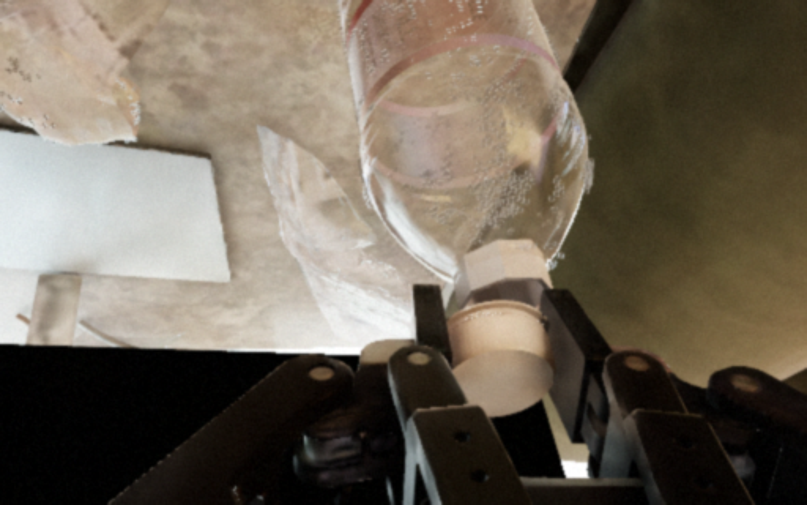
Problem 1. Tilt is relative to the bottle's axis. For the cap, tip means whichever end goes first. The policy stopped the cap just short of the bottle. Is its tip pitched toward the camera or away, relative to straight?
Its tip is pitched away from the camera.
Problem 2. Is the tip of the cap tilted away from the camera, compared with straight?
Yes
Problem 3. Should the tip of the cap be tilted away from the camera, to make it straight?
No
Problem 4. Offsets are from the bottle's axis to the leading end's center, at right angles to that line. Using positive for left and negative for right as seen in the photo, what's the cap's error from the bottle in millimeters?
+6.1 mm
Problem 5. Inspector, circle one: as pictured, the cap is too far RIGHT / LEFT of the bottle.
Left
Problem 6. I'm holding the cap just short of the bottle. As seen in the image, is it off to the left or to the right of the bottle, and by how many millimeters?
To the left, 6.1 mm
